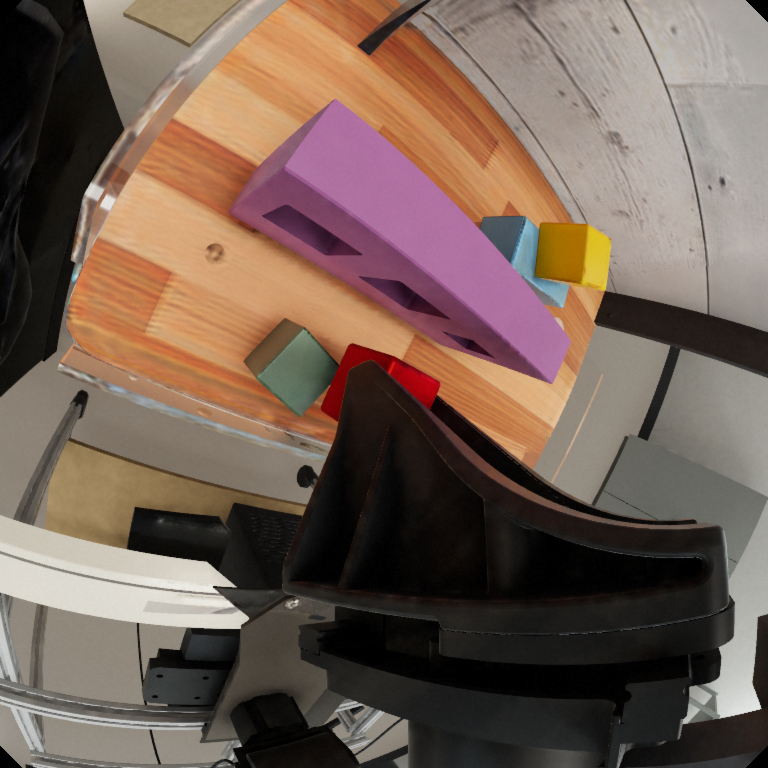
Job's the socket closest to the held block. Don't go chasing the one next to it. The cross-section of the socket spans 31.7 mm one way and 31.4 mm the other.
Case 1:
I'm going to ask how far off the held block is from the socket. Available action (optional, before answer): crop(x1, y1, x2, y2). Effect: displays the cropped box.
crop(330, 240, 550, 460)
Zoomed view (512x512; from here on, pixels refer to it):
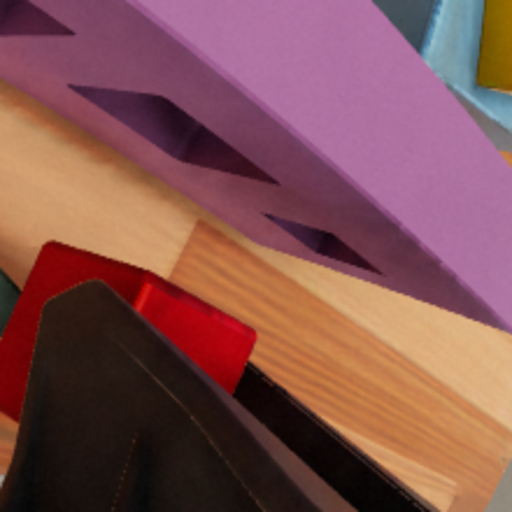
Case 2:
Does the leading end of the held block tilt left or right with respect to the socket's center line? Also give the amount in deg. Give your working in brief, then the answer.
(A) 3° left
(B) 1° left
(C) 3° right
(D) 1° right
Leading end at (153, 283)
10 mm back along its center line: (129, 337)
If it were straight, that would be at (126, 336)
The difference has a component of 3.0 px right
At about 5.9 px/mm, that's 3.0 / 5.9 = 0.5 mm
Its tail end leans asin(0.5 / 10) = 3° that way, so its leading end points left
Answer: A
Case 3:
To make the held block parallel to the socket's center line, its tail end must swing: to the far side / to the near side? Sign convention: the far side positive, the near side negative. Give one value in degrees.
3
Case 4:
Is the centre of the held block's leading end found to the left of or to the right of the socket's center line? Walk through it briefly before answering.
Leading end at (153, 283), socket at (171, 132)
Gap along the axis ≈ 25.9 mm
Pushed straight in, it lands at (220, 149)
Its miss has a component of 51.9 px right
Scale that way ≈ 5.7 px/mm
Offset = 51.9 / 5.7 = 9.1 mm
Answer: right
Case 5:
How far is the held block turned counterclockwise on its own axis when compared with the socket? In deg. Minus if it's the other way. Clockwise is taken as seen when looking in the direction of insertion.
-3
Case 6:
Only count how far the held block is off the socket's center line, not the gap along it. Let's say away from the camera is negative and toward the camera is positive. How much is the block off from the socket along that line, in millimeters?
+6.1 mm
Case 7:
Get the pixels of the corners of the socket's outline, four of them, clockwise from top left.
(63, 83), (162, 95), (284, 186), (177, 160)
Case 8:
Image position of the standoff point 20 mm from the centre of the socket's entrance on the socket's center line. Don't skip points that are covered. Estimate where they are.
(120, 231)
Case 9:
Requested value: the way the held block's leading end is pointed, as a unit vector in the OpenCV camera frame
[0.41, -0.91, 0.02]
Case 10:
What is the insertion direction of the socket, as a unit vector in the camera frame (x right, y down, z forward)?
[0.45, -0.89, -0.03]
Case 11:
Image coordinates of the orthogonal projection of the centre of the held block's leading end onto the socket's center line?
(105, 260)
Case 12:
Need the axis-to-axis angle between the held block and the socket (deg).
4
